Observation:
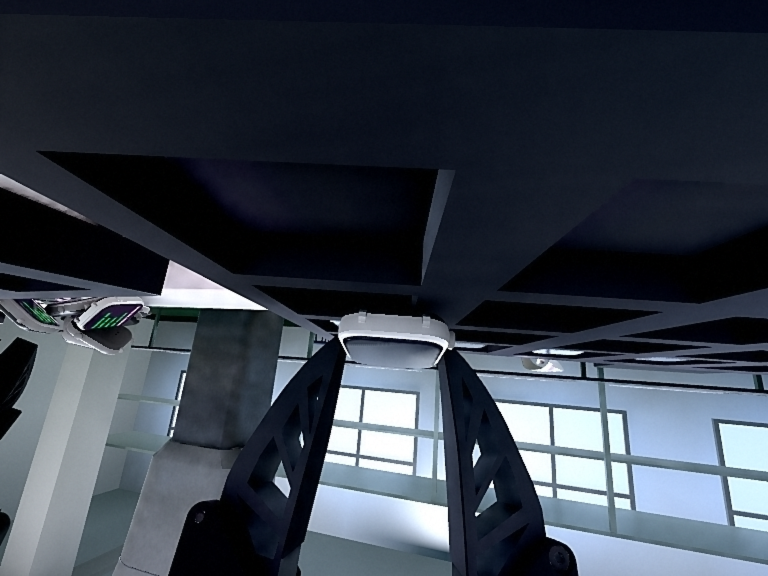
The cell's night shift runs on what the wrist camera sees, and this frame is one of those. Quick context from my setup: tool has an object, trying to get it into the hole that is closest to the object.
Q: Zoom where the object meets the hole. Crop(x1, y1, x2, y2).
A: crop(140, 80, 600, 540)
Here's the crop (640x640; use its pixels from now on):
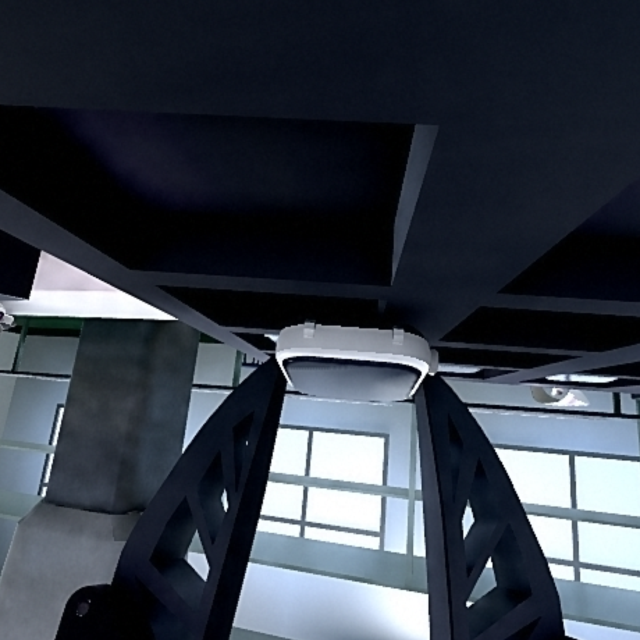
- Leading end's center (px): (353, 341)
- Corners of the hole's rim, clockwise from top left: (153, 284), (388, 300), (377, 337), (220, 325)
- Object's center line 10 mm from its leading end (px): (351, 377)
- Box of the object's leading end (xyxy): [284, 309, 426, 365]
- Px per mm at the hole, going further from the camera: 0.7
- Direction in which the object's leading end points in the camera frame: [0.08, -0.91, 0.40]
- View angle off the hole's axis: 79.5 degrees
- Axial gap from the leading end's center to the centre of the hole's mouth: 6.1 mm
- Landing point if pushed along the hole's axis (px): (355, 319)
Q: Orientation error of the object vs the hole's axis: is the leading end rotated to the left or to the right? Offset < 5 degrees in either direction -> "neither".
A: neither
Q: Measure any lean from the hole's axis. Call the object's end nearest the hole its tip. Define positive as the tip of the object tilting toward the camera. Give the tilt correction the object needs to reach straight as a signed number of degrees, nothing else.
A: 9.5
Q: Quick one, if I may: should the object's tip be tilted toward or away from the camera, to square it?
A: Toward
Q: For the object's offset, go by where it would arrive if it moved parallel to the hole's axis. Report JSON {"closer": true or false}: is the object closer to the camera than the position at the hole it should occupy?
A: {"closer": true}
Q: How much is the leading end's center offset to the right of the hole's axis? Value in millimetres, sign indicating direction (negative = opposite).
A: 19.2
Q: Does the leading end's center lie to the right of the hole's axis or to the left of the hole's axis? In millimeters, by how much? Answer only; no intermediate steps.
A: Right, 19.2 mm
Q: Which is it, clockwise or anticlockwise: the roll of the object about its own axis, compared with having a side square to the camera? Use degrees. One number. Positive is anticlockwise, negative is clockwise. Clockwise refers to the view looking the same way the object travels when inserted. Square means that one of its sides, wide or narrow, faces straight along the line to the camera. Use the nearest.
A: 0.6
